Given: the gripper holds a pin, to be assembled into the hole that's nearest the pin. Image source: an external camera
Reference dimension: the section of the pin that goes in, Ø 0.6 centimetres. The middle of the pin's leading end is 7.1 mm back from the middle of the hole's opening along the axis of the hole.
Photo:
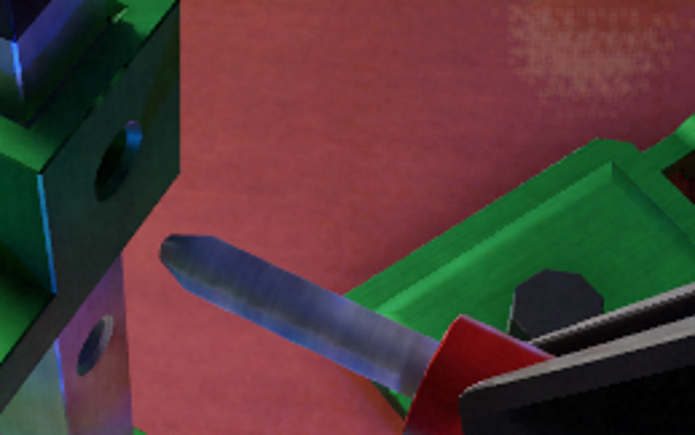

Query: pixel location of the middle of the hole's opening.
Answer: [115, 160]
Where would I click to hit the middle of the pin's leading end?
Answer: [163, 246]
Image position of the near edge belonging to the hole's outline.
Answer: [105, 154]
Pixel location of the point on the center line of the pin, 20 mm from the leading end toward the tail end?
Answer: [345, 332]
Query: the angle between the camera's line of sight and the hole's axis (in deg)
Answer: 70
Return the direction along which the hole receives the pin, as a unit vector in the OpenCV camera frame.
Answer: [-0.86, -0.45, 0.24]
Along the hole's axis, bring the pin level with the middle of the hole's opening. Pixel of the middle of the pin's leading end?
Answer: [102, 215]
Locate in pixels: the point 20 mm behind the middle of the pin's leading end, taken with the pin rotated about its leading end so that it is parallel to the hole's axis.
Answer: [341, 337]
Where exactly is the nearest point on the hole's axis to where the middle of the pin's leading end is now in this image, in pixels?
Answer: [178, 192]
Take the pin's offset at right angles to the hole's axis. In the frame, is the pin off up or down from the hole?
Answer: down
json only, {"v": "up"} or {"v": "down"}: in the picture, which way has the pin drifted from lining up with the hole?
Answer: {"v": "down"}
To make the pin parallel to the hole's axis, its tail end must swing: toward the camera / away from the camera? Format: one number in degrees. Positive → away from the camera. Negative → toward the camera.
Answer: -2
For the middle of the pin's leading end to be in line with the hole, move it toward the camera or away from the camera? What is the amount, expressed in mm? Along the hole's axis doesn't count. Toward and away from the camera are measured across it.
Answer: 3.7 mm toward
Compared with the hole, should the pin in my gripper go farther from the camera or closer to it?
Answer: It should go closer to the camera.
